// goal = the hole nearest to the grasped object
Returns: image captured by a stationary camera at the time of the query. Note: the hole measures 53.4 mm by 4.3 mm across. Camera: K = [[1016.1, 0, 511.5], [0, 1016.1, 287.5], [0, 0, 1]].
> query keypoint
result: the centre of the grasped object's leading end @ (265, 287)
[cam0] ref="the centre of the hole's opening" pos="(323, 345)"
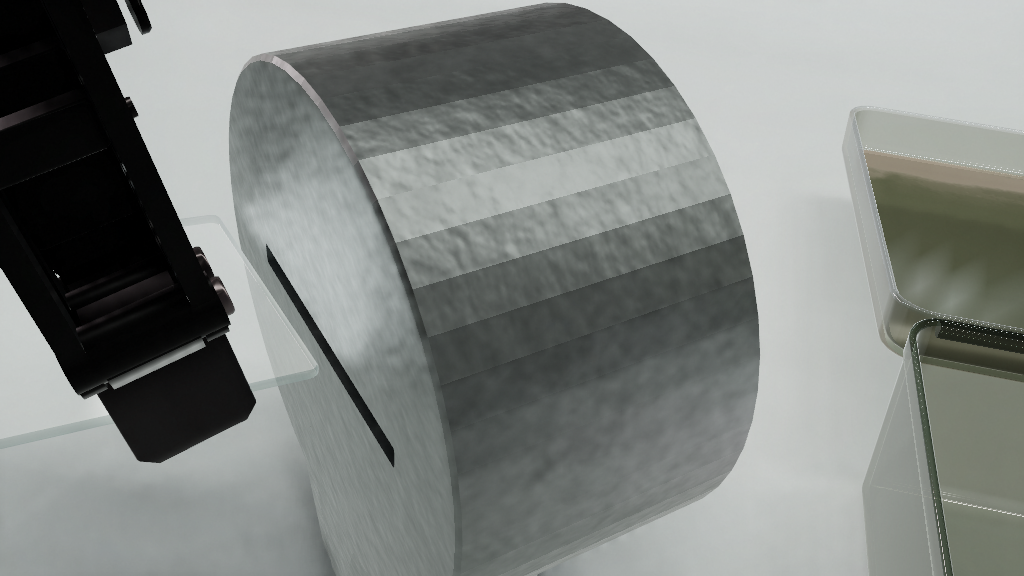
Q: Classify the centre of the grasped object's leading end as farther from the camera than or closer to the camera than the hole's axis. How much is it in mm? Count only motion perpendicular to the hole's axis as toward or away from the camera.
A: 17.4 mm farther
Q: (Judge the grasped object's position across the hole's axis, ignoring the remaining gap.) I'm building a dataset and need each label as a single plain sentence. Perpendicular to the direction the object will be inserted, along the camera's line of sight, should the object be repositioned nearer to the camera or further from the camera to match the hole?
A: It should be repositioned nearer to the camera.
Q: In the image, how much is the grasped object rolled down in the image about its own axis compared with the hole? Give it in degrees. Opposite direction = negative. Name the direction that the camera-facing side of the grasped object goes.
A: -4
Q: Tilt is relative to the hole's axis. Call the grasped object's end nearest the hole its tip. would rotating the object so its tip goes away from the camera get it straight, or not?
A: no
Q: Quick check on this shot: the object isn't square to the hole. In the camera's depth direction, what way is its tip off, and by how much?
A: Away from the camera, 5°
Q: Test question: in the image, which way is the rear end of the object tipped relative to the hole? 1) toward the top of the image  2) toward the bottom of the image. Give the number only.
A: 1
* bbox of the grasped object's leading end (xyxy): [219, 213, 321, 376]
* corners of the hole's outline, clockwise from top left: (265, 242), (394, 449), (394, 469), (267, 261)
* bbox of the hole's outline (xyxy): [265, 242, 394, 469]
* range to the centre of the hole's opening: 16.7 cm
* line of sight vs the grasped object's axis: 73 degrees
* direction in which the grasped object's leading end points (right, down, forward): [0.84, -0.17, 0.51]
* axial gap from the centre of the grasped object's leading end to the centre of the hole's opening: 2.5 mm
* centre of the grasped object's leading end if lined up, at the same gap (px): (308, 349)
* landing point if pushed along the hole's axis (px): (279, 283)
